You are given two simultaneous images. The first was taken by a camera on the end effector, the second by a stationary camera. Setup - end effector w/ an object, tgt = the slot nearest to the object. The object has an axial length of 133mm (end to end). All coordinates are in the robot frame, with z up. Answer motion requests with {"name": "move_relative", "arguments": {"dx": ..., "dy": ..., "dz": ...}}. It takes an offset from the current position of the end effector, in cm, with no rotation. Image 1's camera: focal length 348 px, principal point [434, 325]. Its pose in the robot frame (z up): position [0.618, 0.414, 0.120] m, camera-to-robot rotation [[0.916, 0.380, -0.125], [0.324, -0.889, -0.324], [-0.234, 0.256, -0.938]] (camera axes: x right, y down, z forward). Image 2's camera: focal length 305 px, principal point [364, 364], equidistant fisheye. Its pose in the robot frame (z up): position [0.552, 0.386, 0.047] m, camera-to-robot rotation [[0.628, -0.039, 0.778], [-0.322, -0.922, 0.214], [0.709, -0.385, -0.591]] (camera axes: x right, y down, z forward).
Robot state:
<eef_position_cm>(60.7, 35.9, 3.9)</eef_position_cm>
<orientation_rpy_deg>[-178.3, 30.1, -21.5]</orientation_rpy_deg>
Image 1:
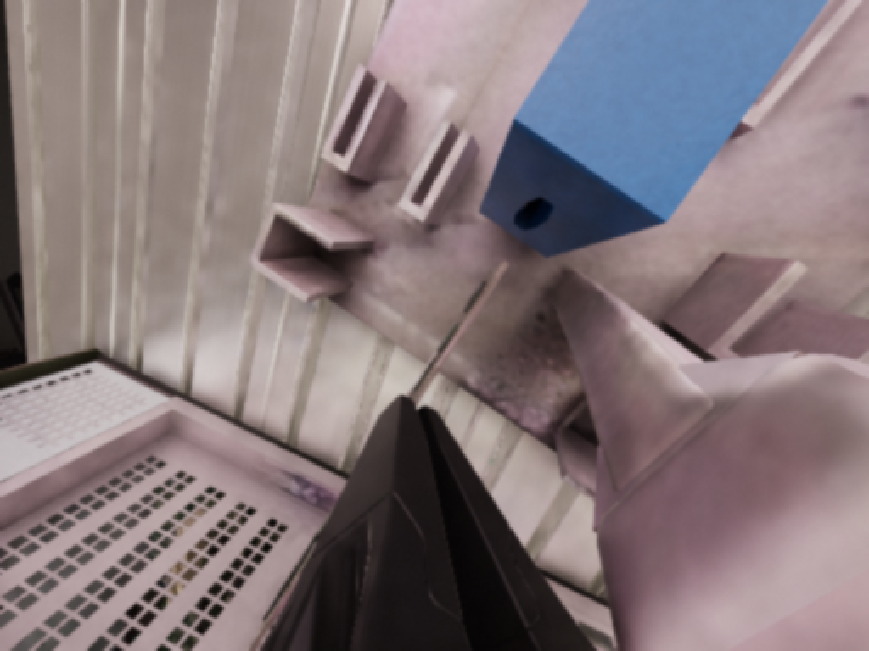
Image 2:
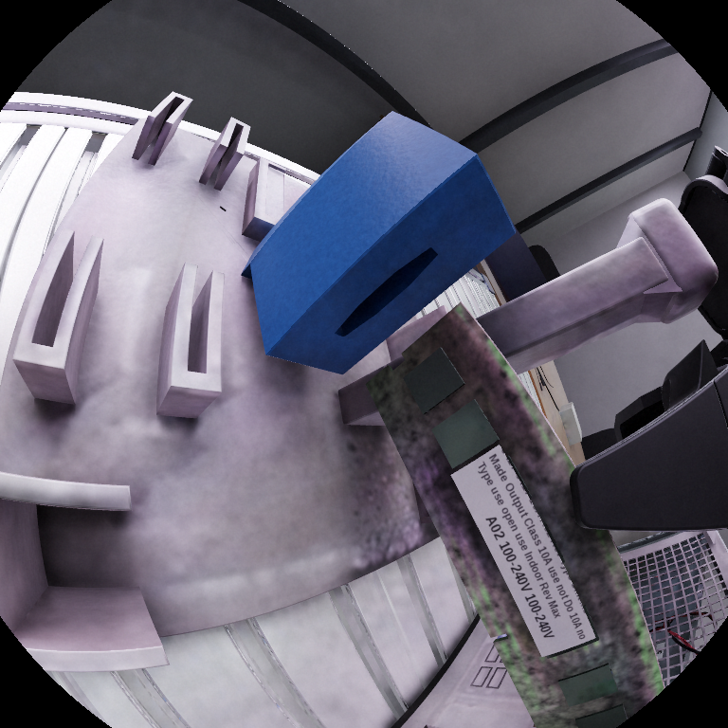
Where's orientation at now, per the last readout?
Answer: [-178.3, 30.1, -21.5]
